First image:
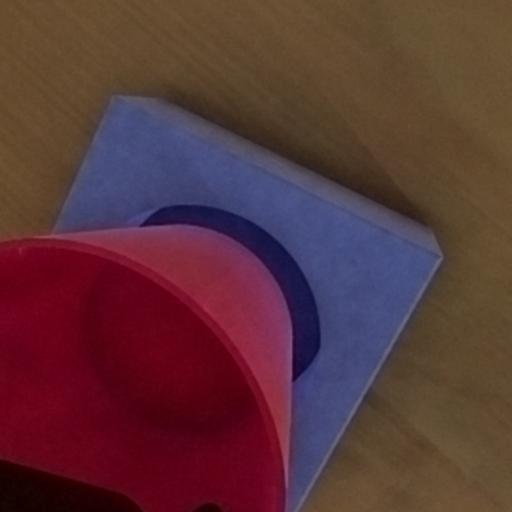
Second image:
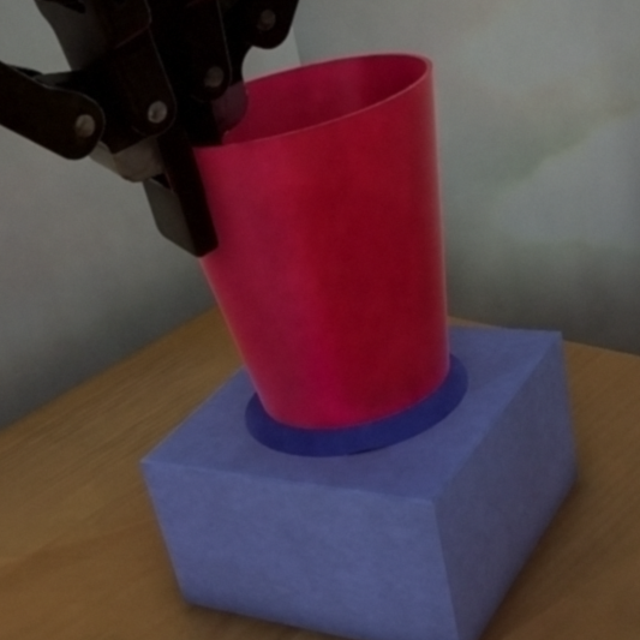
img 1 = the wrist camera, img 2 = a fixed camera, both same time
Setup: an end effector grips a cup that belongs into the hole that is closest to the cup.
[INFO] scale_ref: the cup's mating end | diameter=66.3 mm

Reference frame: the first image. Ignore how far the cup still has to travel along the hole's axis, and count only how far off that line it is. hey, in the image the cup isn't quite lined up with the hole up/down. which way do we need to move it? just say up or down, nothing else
down
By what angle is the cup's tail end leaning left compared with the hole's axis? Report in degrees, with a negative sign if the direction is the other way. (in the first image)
2
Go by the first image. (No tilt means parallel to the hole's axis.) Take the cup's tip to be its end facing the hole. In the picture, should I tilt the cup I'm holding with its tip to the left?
Yes
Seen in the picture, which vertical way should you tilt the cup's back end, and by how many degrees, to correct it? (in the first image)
Up, 2°
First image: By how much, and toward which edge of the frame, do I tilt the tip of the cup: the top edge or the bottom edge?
2° toward the bottom edge
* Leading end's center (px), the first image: [183, 330]
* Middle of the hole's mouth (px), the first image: [190, 330]
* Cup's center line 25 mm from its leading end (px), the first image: [155, 358]
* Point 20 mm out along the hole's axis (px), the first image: [172, 350]
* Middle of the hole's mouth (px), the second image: [354, 394]
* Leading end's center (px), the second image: [355, 381]
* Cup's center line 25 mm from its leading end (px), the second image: [336, 304]
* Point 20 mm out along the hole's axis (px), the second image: [342, 335]
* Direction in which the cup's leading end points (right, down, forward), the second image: [0.24, 0.86, 0.45]
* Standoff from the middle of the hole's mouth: 4.0 mm
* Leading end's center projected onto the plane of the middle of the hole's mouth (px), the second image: [357, 392]
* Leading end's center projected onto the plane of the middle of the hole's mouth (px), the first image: [187, 327]
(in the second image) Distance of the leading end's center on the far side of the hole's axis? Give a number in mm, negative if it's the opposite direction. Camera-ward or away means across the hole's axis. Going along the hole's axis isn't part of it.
0.8
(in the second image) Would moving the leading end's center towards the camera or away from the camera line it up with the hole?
Towards
